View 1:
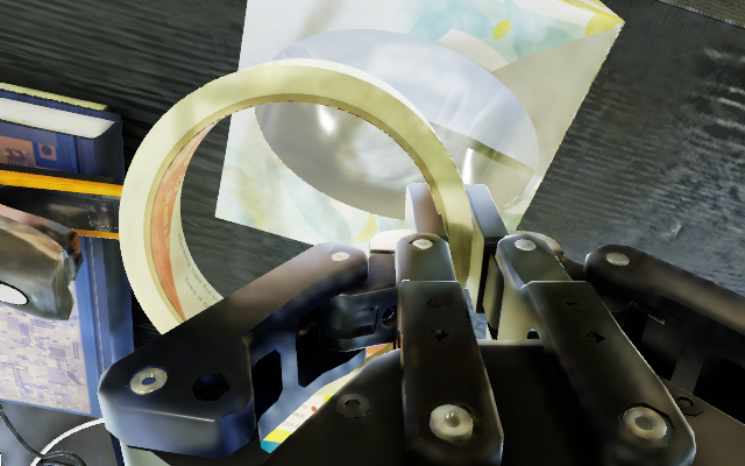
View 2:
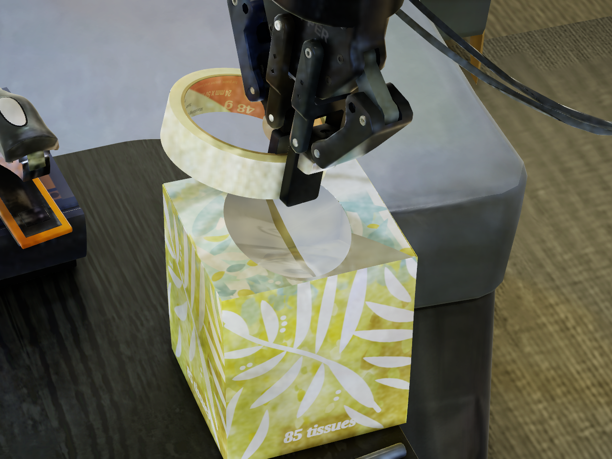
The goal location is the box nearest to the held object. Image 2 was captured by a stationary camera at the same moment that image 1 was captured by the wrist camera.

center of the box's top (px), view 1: (391, 132)
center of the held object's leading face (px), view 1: (305, 218)
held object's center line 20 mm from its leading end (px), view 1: (298, 242)
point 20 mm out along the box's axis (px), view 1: (388, 159)
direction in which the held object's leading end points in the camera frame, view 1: [0.00, -0.35, 0.94]
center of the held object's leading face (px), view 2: (243, 150)
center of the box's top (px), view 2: (287, 218)
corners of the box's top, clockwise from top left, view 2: (163, 181), (346, 143), (417, 257), (220, 302)
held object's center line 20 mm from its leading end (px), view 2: (252, 120)
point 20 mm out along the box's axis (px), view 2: (286, 190)
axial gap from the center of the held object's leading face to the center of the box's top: 3.80 cm
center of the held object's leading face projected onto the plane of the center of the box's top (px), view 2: (245, 205)
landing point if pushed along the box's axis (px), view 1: (324, 161)

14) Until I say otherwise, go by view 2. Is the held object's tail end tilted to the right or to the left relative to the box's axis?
right

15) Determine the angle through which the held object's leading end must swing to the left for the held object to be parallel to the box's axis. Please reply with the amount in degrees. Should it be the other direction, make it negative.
-14

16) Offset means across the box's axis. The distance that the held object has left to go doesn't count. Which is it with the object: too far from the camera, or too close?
Too far from the camera, 13.2 mm.

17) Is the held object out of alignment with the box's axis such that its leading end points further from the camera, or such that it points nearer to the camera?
nearer

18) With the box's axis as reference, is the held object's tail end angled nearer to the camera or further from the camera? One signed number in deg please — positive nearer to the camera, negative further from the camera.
-4

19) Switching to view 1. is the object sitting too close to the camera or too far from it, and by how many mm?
too far from the camera, 17.1 mm

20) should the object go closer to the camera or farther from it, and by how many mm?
closer to the camera, 17.1 mm
